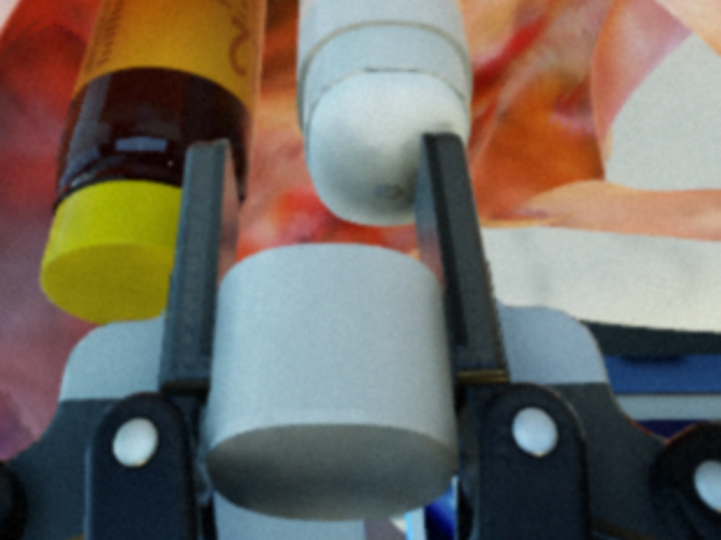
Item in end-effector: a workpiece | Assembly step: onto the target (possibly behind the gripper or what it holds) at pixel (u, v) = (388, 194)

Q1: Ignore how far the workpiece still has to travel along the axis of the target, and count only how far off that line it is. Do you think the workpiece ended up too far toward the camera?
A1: Yes

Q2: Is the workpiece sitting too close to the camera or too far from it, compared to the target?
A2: Too close

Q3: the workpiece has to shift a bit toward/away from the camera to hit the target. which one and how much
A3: away, 2.6 mm

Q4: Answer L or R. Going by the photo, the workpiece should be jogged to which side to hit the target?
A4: R
